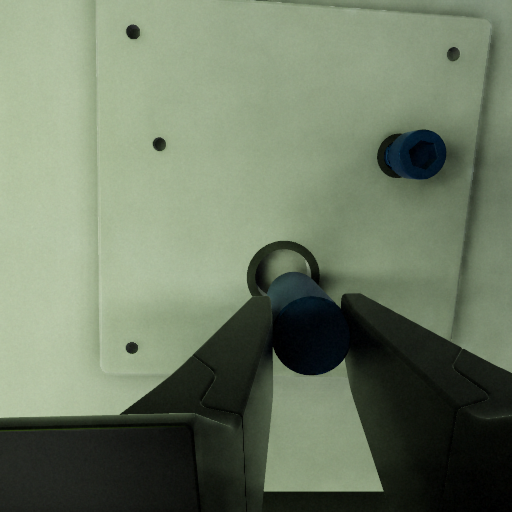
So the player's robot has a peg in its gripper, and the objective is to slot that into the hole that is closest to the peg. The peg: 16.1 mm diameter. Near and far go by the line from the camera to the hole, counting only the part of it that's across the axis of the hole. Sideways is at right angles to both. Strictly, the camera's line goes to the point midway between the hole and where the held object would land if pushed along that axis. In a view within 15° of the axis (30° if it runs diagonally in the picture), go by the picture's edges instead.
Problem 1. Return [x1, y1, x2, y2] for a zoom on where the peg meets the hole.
[200, 200, 440, 440]
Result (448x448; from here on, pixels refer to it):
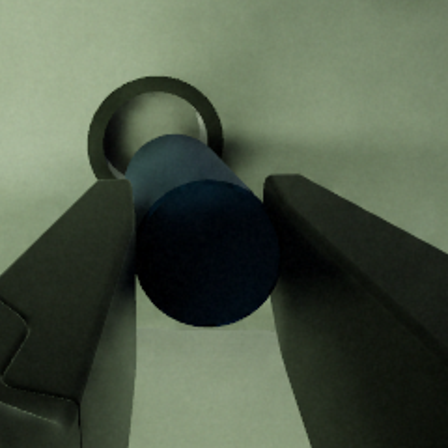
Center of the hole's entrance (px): (155, 143)
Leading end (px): (174, 183)
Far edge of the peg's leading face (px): (197, 227)
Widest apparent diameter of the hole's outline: 106 px
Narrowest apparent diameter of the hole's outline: 101 px
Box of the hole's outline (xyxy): [103, 91, 208, 194]
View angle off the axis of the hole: 15°
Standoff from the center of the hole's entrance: 3 mm
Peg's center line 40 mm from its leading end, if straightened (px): (223, 276)
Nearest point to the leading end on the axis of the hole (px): (157, 147)
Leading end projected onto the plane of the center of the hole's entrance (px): (172, 179)
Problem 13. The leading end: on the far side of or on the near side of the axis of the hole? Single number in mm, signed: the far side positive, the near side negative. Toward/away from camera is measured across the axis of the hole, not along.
+7
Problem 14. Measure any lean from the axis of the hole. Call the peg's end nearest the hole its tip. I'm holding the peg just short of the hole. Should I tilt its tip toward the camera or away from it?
Toward the camera.
